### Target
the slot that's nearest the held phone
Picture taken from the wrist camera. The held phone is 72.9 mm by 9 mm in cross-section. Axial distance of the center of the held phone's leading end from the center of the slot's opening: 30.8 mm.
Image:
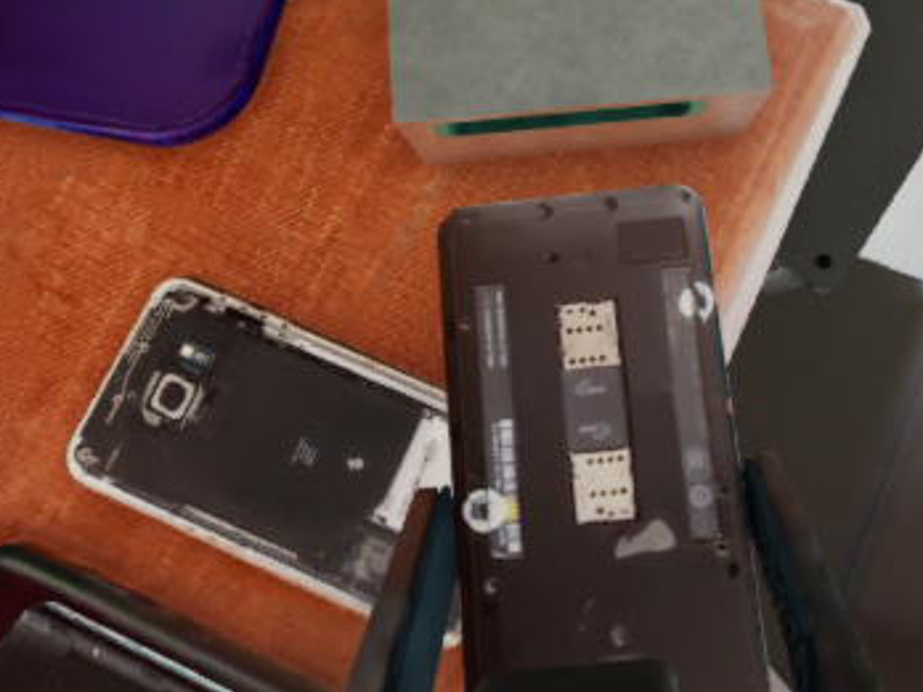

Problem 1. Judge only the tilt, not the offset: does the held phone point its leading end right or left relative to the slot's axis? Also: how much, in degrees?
0°
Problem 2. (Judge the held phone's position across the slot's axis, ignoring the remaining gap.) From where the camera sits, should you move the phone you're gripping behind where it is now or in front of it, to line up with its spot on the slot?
Behind
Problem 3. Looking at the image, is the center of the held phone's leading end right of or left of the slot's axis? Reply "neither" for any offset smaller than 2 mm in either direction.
Left
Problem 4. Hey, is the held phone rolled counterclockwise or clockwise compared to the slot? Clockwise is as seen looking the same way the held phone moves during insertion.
Counterclockwise
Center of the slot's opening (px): [570, 119]
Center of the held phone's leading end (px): [568, 197]
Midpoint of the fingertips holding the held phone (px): [598, 503]
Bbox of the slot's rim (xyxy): [445, 101, 693, 136]
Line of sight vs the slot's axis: 71°
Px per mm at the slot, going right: 3.2
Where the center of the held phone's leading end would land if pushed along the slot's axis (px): [558, 93]
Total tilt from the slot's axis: 0°
